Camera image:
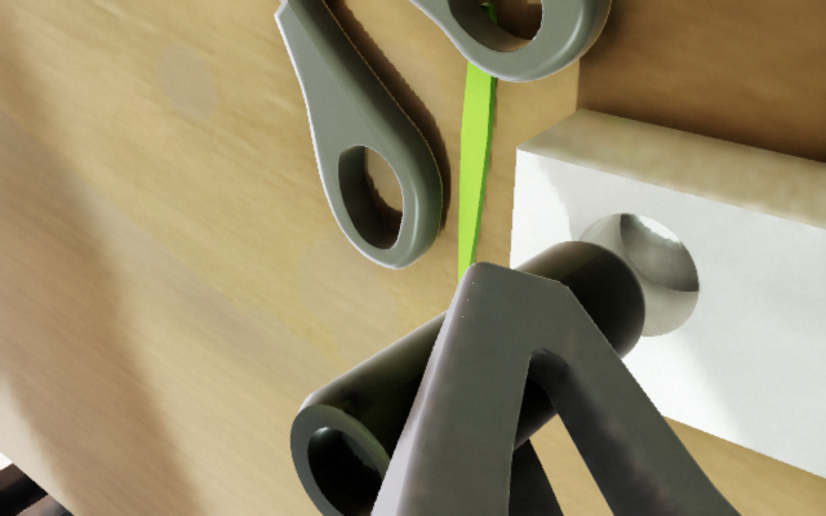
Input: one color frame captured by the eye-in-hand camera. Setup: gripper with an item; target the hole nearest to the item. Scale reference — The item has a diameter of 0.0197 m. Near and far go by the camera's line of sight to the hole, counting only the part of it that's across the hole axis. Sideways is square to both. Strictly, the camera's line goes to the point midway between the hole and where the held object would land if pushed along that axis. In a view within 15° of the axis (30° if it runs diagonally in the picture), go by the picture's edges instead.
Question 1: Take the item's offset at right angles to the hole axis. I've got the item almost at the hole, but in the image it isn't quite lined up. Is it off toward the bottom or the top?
top
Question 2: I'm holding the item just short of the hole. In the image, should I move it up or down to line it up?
down
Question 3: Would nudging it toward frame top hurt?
Yes
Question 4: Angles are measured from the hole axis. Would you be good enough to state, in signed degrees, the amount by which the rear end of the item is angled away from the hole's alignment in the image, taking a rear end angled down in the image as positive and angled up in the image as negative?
-4°
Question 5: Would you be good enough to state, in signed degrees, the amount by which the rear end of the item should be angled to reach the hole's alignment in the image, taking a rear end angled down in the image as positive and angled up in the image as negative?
+4°
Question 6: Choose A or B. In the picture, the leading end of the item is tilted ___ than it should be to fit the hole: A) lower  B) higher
A
